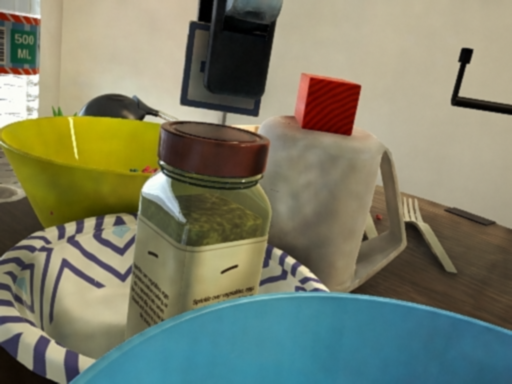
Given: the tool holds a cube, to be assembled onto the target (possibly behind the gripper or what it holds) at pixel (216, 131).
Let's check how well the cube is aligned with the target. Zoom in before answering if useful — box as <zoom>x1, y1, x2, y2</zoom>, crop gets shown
<zoom>90, 20, 330, 260</zoom>
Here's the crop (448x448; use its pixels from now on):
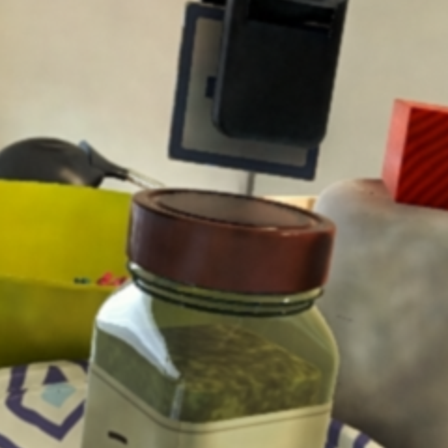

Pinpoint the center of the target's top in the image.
(235, 208)

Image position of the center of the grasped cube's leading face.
(240, 162)

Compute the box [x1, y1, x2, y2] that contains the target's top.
[130, 187, 337, 232]

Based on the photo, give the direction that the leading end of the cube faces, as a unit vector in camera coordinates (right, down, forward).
[-0.16, 0.95, 0.27]

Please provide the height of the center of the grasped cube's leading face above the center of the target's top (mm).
8.9 mm

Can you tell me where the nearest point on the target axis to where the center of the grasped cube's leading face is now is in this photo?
(241, 166)

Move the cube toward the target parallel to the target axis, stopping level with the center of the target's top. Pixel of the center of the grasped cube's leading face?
(235, 203)

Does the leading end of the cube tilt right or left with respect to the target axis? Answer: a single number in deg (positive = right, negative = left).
-1

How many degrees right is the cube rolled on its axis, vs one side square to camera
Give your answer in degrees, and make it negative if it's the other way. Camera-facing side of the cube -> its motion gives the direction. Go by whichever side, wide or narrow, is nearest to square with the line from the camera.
2

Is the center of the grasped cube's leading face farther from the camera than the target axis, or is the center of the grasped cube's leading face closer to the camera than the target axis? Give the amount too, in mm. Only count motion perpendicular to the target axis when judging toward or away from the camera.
Can't tell exactly from this view: probably between 1.0 mm closer and 9.0 mm farther. I'd look again from closer, or from another side.

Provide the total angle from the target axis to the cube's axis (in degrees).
1 degree
